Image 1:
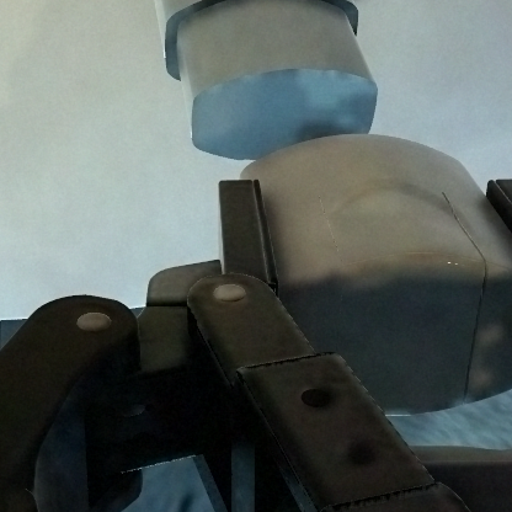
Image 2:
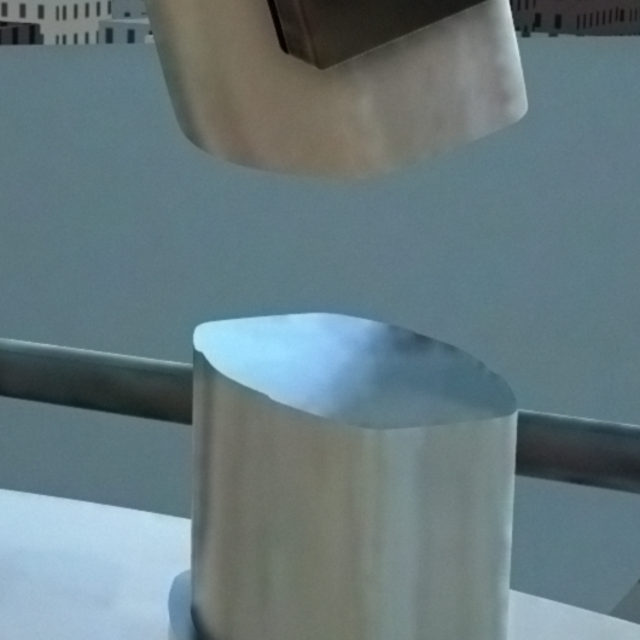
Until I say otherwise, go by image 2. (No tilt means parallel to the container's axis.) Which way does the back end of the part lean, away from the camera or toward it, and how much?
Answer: Toward the camera, 13 degrees.
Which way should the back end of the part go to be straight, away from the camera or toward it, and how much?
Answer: Away from the camera, 13 degrees.
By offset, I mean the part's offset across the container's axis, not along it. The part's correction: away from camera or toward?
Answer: Toward the camera.
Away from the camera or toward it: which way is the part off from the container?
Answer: away
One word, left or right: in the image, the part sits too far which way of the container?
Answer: left
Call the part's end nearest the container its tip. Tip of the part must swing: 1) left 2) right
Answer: 1
